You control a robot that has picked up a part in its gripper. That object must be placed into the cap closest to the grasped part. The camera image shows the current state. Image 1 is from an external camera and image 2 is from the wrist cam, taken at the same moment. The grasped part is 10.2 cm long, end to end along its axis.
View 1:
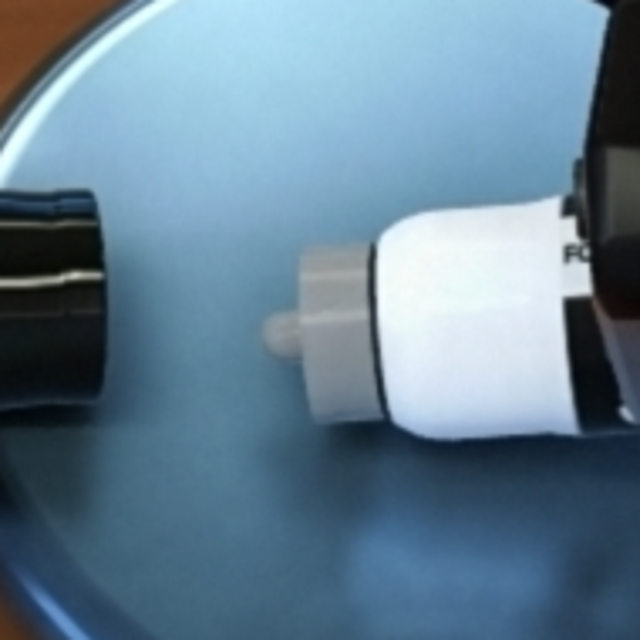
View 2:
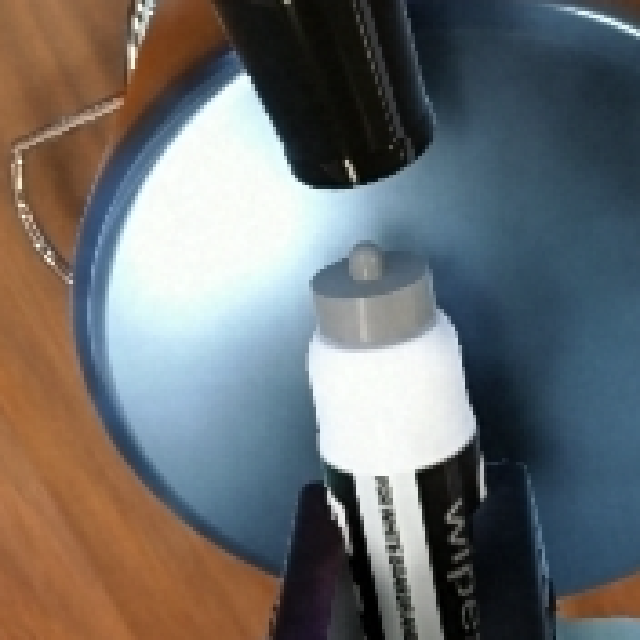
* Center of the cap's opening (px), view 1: [95, 295]
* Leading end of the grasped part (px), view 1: [259, 339]
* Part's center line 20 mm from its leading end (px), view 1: [534, 318]
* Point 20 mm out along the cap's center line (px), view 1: [368, 286]
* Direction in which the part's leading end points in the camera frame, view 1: [-0.98, 0.07, 0.18]
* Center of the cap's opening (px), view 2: [363, 147]
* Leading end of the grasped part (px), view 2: [363, 241]
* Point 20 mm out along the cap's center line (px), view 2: [418, 302]
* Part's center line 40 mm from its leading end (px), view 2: [421, 568]
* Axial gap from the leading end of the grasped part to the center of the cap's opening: 11.7 mm
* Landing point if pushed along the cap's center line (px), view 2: [330, 150]
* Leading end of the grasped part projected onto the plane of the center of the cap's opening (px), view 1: [98, 344]

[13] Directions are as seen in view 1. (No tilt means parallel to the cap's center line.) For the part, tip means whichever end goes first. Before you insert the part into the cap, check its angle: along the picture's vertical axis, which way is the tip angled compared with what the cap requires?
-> Down

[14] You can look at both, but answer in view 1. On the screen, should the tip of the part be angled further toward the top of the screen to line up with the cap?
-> Yes

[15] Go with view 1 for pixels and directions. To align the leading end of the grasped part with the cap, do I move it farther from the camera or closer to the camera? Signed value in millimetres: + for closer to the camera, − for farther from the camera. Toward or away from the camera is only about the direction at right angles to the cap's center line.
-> -1.3

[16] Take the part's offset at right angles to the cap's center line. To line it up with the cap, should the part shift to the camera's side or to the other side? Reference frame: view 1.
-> the other side

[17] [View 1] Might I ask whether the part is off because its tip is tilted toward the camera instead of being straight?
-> No

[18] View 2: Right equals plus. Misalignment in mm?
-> -3.3 mm
